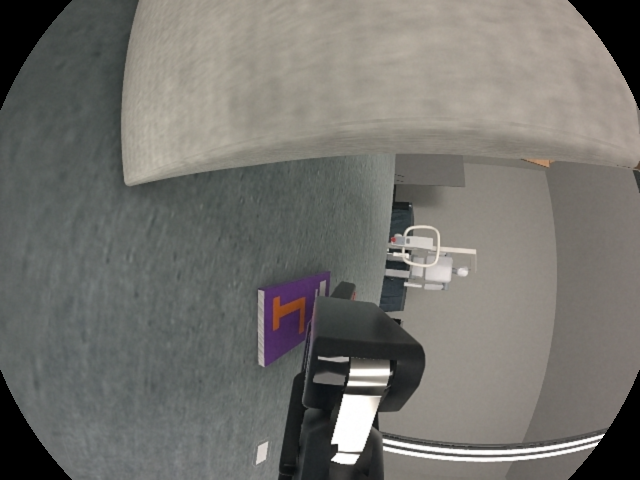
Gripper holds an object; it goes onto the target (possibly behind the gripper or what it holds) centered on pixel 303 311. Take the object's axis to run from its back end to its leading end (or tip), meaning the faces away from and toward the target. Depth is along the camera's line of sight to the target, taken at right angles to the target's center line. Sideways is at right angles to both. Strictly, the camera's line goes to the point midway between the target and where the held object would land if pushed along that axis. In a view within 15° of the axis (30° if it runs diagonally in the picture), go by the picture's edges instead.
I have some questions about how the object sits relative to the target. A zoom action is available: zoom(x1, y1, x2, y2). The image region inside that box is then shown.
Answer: zoom(200, 230, 400, 430)
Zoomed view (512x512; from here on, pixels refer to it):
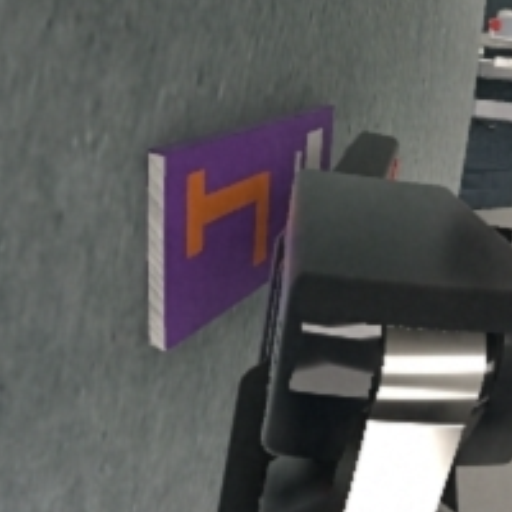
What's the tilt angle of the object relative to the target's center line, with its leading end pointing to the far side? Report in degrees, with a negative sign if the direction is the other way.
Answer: -13
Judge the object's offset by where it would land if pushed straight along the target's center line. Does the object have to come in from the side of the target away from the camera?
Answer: Yes
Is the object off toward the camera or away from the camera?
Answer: away from the camera
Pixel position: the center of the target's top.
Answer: (265,209)
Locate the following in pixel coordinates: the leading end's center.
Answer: (312,246)
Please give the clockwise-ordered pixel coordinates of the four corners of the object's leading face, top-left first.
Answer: (356,131), (334,251), (248,403), (274,235)
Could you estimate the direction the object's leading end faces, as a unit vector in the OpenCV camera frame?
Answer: [-0.95, -0.18, 0.24]
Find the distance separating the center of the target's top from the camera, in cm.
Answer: 21.8 cm
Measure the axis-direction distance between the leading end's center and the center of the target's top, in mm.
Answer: 18.6
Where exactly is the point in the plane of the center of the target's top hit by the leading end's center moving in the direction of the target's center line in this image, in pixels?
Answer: (266,234)
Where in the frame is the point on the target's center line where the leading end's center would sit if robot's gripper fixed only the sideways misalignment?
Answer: (312,220)
